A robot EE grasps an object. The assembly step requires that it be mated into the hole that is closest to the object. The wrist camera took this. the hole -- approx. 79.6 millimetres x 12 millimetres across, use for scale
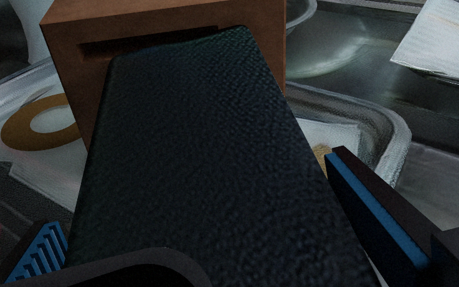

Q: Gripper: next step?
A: Swing the object's rear end 2.1° nearer to the camera, pivoting on its leading end. Twist it 7.1° clockwise, as seen from its rear end. Move the object 16.9 mm to the left and 2.9 mm further from the camera. Then guide it straight in.
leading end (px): (180, 46)
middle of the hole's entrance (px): (150, 44)
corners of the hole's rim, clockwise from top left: (75, 44), (217, 24), (219, 44), (81, 63)
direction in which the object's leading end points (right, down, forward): [-0.16, -0.58, 0.80]
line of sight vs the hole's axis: 23.4°
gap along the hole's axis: 11.6 mm
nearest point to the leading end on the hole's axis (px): (150, 52)
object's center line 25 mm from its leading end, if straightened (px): (184, 66)
